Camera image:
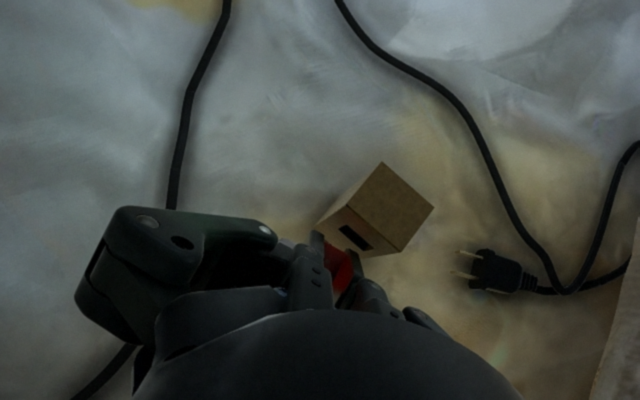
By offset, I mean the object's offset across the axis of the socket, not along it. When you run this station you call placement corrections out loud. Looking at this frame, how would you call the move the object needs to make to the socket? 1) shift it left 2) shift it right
2

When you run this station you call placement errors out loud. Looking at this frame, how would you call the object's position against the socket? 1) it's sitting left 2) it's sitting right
1

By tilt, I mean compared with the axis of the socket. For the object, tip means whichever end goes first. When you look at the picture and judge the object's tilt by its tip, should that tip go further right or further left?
The tip should go further right.

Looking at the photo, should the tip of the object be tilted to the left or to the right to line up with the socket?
To the right.

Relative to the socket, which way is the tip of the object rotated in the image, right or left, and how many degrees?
Left, 12 degrees

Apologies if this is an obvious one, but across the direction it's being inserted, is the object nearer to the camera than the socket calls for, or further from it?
further
